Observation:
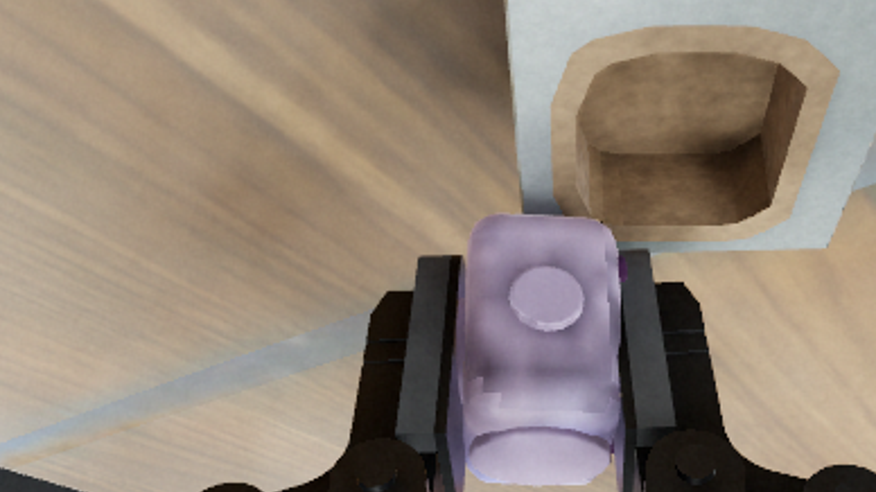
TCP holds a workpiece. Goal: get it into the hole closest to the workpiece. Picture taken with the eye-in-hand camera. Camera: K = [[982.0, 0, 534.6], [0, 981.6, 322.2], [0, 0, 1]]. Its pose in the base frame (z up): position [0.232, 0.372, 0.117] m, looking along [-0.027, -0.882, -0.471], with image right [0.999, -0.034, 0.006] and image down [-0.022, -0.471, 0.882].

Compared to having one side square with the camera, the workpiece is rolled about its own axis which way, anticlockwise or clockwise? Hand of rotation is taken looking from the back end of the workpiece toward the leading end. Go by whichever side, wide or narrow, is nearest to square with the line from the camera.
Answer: Clockwise
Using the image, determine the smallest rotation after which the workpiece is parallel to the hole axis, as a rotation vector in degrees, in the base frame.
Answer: [2, 0, 0]
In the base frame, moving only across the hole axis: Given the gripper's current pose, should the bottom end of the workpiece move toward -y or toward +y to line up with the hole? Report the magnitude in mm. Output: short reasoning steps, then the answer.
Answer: Move to the right ≈ 22.6 mm, along [1.00, 0.06, 0.00]
Move further from the camera ≈ -21.8 mm, along [0.06, -1.00, 0.00]
y: 22.6 × 0.06 + -21.8 × -1.0 = 23.2 mm
Answer: +y, 23.2 mm
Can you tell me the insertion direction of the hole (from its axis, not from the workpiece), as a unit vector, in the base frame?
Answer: [0.00, 0.00, -1.00]
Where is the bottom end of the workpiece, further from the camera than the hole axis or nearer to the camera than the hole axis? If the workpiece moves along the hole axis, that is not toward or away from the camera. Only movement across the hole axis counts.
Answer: Further
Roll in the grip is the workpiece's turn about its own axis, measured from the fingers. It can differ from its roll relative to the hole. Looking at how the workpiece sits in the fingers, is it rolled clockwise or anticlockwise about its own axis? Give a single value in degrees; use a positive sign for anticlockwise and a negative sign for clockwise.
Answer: -6
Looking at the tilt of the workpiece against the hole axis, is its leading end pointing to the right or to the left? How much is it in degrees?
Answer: 0°
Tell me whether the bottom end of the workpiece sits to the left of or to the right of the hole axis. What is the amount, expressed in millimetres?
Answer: Left, 22.6 mm
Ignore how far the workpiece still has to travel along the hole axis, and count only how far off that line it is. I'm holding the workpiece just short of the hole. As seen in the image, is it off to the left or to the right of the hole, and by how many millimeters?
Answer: To the left, 22.6 mm
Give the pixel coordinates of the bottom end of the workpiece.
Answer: (537, 263)
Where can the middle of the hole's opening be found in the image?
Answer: (682, 150)
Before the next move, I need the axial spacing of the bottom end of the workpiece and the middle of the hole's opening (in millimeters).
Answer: 4.0 mm
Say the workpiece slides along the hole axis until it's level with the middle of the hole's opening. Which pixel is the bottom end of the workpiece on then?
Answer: (537, 242)
